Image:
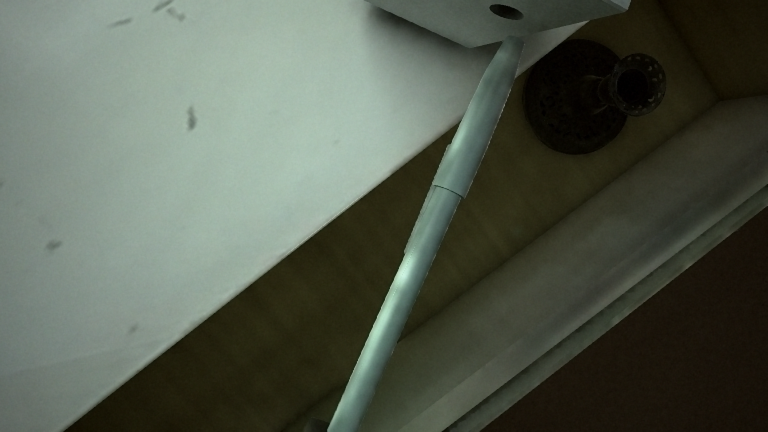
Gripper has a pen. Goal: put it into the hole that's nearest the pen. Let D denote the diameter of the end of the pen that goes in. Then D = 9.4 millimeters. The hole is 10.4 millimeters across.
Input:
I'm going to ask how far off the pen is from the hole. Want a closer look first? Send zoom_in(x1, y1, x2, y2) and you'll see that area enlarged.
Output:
zoom_in(420, 0, 630, 210)
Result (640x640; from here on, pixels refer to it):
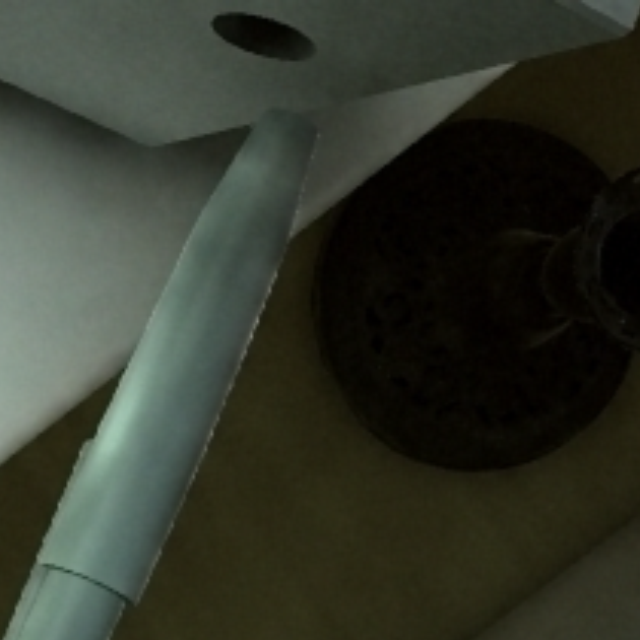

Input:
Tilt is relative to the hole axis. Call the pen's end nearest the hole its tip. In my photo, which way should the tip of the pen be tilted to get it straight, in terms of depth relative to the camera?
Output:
Toward the camera

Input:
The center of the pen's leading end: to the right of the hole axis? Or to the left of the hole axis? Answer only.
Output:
Right

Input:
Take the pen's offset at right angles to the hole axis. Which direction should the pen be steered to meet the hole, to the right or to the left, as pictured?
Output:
It should be steered to the left.

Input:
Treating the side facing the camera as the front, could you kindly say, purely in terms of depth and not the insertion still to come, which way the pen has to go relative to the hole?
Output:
Toward the front

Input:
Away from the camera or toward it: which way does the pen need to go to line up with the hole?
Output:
toward

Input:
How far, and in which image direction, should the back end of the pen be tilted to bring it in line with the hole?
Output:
5° to the right

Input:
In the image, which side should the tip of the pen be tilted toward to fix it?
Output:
Left

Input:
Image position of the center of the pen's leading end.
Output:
(290, 124)

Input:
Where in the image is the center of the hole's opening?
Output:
(263, 37)

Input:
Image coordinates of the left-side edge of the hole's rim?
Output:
(210, 21)

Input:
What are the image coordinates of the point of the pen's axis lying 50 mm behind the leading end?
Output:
(89, 580)

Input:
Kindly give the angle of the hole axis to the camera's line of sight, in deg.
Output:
71°

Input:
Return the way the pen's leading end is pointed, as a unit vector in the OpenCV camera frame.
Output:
[0.41, -0.91, 0.08]

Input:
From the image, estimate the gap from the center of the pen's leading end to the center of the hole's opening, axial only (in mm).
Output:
5.0 mm

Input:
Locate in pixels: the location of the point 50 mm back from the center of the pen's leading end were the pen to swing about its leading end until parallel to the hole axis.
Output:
(126, 602)

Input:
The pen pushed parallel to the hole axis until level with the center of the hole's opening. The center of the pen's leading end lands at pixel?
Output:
(306, 76)

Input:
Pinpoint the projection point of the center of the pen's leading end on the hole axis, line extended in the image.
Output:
(246, 87)

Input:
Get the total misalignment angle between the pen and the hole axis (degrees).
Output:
10°
